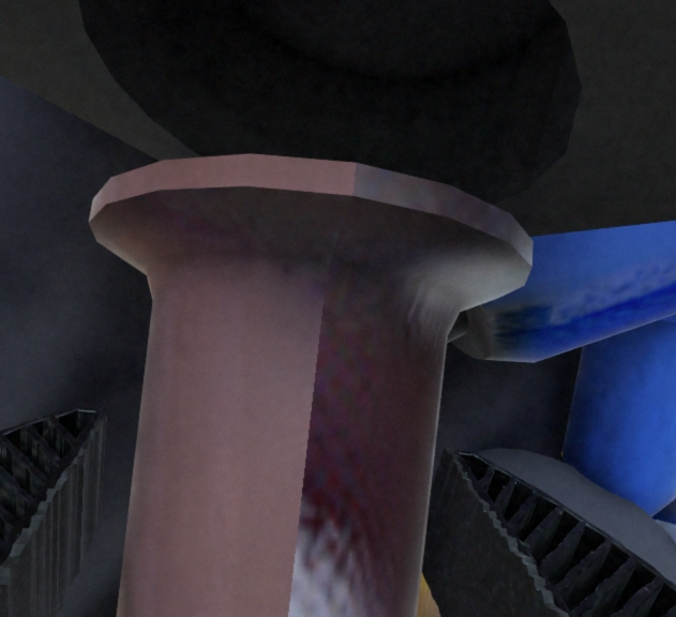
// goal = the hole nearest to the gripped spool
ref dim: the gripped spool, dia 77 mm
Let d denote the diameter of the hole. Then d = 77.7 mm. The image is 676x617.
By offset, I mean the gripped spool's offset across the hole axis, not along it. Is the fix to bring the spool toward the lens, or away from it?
Toward the lens, 16 mm.

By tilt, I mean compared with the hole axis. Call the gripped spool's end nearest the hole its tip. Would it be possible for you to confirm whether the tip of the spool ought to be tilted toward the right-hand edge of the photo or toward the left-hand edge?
It ought to be tilted toward the right-hand edge.

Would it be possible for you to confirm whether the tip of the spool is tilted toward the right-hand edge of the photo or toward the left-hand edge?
It is tilted toward the left-hand edge.

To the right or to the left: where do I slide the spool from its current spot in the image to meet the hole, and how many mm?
To the left, 7 mm

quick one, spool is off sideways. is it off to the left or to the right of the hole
to the right
